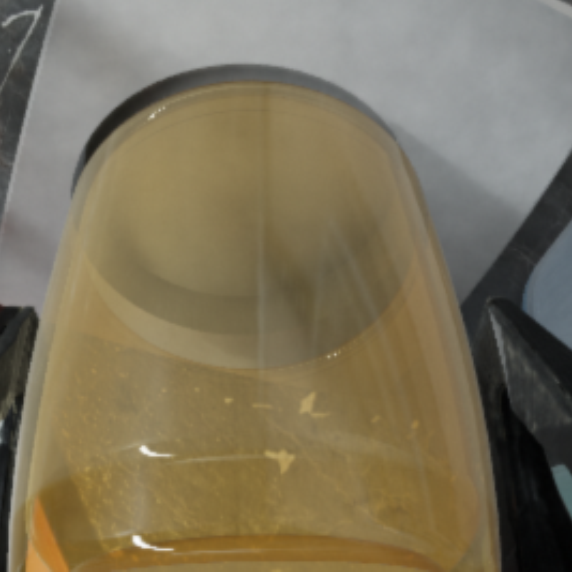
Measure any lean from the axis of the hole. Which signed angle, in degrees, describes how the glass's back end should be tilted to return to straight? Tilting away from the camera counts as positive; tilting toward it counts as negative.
+7°

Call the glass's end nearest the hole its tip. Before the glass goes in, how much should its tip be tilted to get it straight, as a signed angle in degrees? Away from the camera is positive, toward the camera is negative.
-7°

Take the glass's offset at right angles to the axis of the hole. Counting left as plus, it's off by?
-1.4 mm

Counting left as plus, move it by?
1.4 mm

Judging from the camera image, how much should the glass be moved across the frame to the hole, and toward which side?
1.4 mm toward the left
